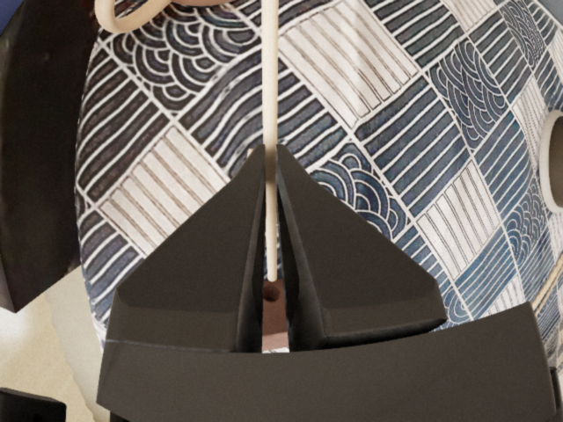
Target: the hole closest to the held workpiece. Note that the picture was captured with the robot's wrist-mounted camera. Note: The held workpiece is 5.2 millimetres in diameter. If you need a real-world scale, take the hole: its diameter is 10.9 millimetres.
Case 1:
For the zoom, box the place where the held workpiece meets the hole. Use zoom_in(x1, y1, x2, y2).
zoom_in(210, 230, 310, 330)
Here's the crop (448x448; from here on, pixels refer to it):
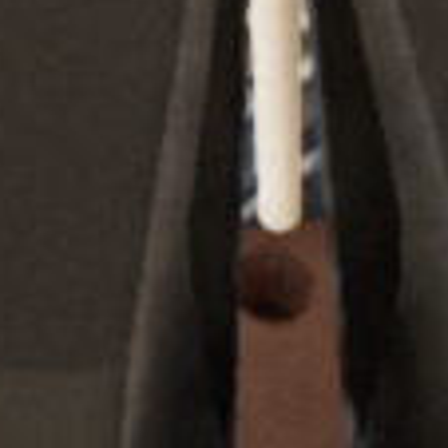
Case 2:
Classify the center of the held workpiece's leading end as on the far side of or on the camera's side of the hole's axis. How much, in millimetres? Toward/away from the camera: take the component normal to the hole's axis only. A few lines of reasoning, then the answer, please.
Leading end at [279, 217], hole at [272, 284]
Gap along the axis ≈ 4.6 mm
Pushed straight in, it lands at [274, 238]
Its miss has a component of 45.8 px away from the camera
Scale that way ≈ 6.5 px/mm
Offset = 45.8 / 6.5 = 7.0 mm
Answer: far side, 7.0 mm
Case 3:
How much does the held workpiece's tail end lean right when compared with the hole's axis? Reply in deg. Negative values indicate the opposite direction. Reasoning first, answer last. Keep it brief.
Leading end at [279, 217]
30 mm back along its center line: [276, 46]
If it were straight, that would be at [320, 51]
The difference has a component of 43.4 px left
At about 9.46 px/mm, that's 43.4 / 9.46 = 4.6 mm
Its tail end leans asin(4.6 / 30) = 9° that way, so its leading end points right
Answer: -9
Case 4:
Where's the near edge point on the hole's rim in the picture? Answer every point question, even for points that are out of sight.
[263, 321]
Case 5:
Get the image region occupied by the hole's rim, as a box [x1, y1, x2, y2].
[229, 248, 315, 322]
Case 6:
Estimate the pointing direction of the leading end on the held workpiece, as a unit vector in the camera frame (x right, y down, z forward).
[-0.01, 0.78, 0.62]
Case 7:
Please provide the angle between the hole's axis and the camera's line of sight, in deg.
34°
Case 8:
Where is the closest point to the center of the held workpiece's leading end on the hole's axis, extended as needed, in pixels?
[277, 264]
